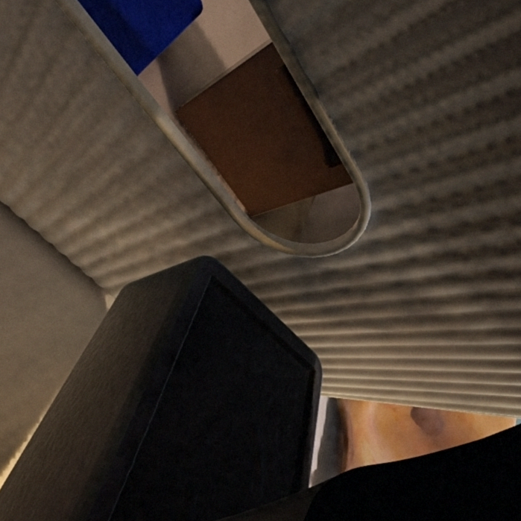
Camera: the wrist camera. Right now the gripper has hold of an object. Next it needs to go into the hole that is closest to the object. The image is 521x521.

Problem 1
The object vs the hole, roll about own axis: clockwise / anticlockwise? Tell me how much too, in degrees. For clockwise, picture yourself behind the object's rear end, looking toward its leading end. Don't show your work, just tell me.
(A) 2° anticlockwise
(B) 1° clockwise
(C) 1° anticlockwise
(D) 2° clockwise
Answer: A
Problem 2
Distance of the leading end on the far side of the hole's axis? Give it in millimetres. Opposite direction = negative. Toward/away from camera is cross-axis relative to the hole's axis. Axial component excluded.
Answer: 6.6
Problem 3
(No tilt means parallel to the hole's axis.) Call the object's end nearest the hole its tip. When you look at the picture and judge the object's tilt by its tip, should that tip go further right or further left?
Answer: The tip should go further right.
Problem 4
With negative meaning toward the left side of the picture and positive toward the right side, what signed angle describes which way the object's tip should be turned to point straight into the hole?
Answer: +7°
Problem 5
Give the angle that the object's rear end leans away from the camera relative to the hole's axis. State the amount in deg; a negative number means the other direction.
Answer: 0
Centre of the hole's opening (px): (333, 108)
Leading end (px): (231, 318)
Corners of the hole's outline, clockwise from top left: (272, 71), (341, 26), (393, 144), (327, 169)
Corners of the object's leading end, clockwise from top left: (133, 278), (210, 247), (324, 356), (244, 364)
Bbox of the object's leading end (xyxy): [133, 247, 324, 364]
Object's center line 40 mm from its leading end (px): (172, 497)
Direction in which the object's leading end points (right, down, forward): [0.25, -0.73, 0.64]
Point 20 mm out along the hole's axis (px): (323, 127)
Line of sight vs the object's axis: 62°
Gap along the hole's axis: 117.6 mm
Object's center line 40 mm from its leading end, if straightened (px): (148, 487)
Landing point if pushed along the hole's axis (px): (328, 121)
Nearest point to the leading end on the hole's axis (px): (234, 306)
